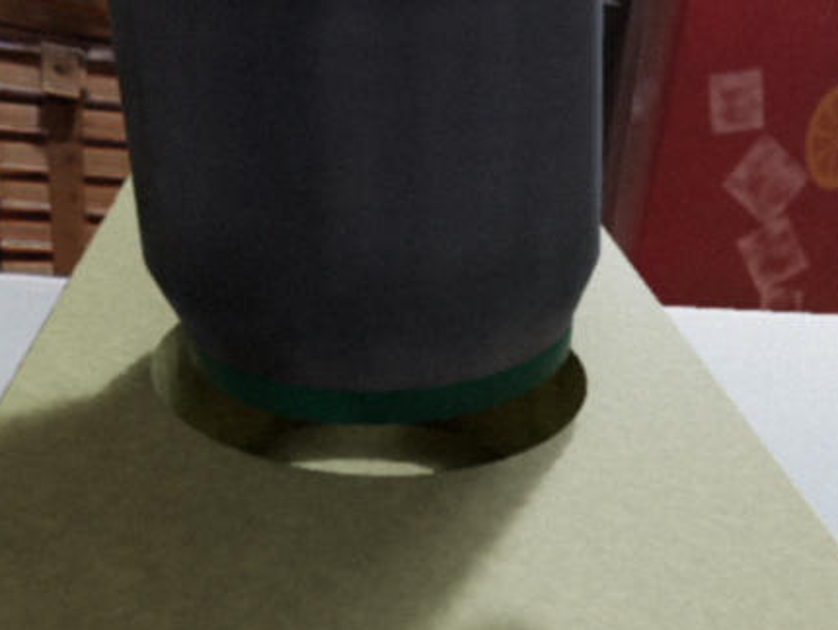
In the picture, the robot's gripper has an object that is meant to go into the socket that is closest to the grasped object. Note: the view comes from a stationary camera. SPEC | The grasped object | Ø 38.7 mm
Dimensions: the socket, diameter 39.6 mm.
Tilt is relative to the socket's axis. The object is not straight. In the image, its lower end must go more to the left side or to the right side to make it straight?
left
